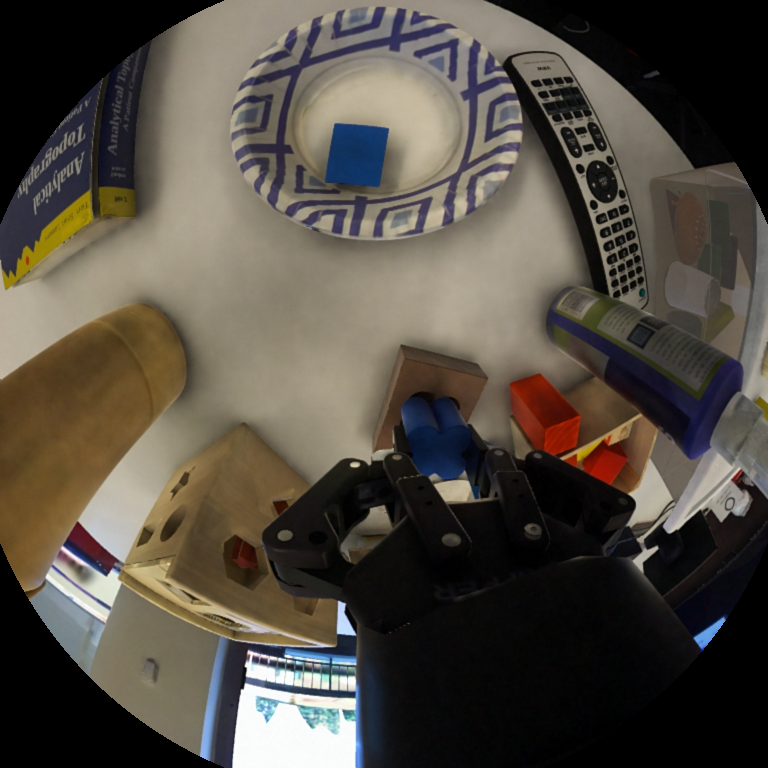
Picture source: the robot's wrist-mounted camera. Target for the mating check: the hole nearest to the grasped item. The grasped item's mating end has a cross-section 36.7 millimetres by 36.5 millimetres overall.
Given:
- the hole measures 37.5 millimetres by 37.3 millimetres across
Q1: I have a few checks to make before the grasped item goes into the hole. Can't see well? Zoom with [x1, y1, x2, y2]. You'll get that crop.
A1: [370, 370, 510, 510]
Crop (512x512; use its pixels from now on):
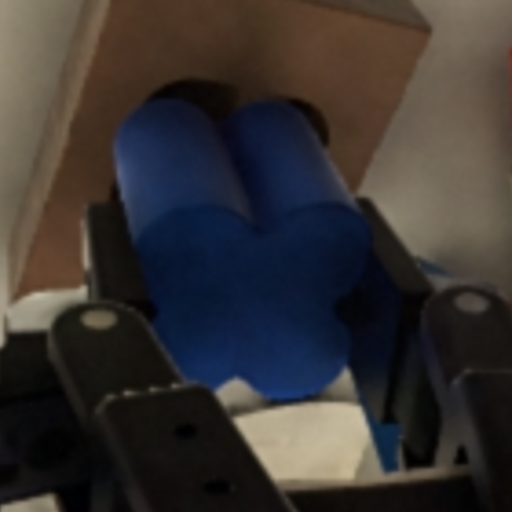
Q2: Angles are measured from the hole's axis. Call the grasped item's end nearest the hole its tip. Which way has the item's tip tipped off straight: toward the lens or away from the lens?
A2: Away from the lens, by 8.6°.
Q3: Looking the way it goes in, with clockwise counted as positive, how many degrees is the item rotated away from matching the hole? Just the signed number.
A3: -13.1
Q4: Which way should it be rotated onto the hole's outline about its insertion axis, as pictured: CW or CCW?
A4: CW
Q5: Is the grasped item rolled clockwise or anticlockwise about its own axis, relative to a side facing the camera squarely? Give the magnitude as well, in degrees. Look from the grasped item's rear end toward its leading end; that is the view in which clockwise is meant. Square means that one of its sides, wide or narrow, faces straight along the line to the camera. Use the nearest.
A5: 21.2° clockwise
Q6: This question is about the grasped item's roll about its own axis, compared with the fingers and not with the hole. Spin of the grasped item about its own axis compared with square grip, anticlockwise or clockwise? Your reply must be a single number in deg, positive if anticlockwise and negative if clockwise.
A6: -0.7
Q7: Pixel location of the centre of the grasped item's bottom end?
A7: (210, 189)
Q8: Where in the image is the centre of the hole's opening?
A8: (218, 173)
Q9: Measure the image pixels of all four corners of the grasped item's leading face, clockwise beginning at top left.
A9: (116, 96), (318, 98), (294, 272), (106, 274)
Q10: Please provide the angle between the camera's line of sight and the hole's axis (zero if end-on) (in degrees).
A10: 37.2
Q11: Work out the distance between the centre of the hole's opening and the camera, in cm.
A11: 19.6 cm
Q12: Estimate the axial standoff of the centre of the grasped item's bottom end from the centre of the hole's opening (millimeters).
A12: 4
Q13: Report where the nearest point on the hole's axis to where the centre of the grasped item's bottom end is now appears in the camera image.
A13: (222, 187)
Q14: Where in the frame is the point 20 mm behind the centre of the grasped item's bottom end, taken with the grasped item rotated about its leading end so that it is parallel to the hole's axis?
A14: (230, 260)
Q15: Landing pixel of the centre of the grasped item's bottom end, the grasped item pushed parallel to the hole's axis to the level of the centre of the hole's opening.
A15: (206, 175)
